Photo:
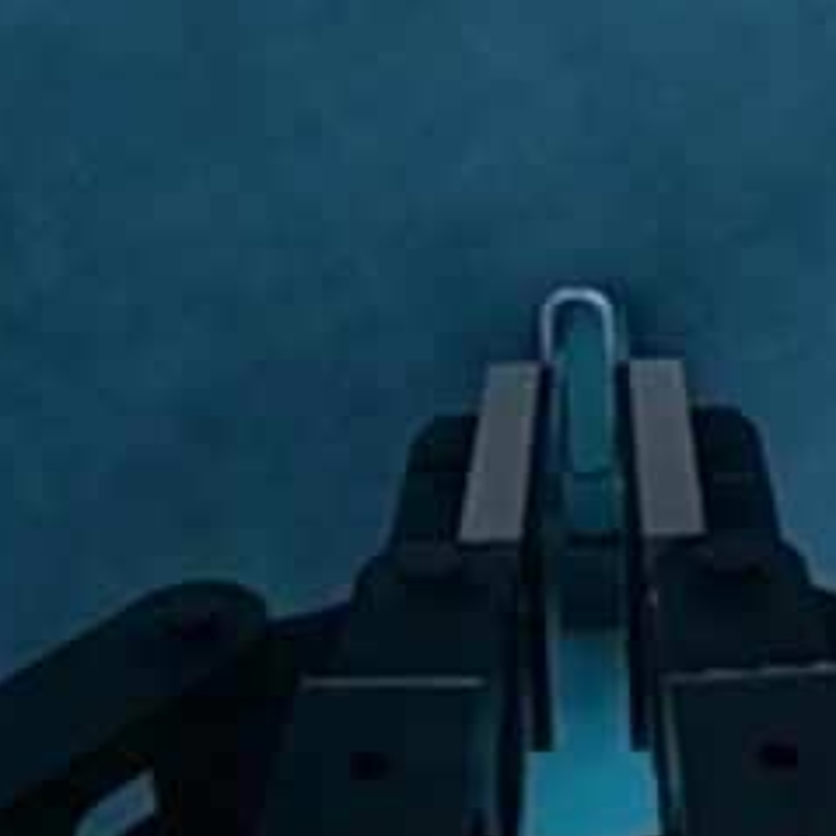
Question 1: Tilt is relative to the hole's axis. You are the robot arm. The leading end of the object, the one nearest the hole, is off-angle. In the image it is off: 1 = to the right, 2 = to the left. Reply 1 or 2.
1
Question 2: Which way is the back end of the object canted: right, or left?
It's canted left.
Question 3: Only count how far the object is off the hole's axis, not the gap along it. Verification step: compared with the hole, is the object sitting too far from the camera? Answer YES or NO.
NO
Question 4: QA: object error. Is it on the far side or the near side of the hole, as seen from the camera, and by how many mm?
Near side, 5.2 mm
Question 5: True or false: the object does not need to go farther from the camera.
False
